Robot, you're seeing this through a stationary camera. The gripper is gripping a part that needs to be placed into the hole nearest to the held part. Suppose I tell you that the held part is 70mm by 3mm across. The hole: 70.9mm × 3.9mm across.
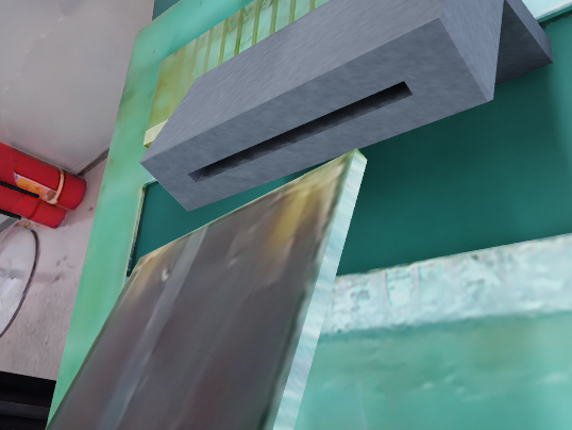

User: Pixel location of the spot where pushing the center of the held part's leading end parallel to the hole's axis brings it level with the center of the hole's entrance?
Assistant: (278, 122)
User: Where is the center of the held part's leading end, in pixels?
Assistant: (232, 217)
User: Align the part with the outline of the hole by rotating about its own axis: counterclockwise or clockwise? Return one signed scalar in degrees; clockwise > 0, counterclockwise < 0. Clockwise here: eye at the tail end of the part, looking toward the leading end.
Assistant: 6
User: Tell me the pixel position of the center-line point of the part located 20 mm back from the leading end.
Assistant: (197, 294)
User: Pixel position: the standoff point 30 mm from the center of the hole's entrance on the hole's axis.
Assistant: (243, 226)
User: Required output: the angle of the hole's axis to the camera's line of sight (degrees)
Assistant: 44°
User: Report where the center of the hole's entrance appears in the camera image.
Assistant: (283, 140)
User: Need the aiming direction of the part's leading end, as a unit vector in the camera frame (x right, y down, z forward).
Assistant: [0.30, -0.72, 0.63]
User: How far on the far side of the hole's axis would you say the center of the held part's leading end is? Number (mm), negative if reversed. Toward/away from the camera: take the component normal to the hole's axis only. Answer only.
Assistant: -4.8
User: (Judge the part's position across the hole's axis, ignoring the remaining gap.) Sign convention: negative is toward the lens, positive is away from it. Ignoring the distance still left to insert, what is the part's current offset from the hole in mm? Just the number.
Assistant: -4.8
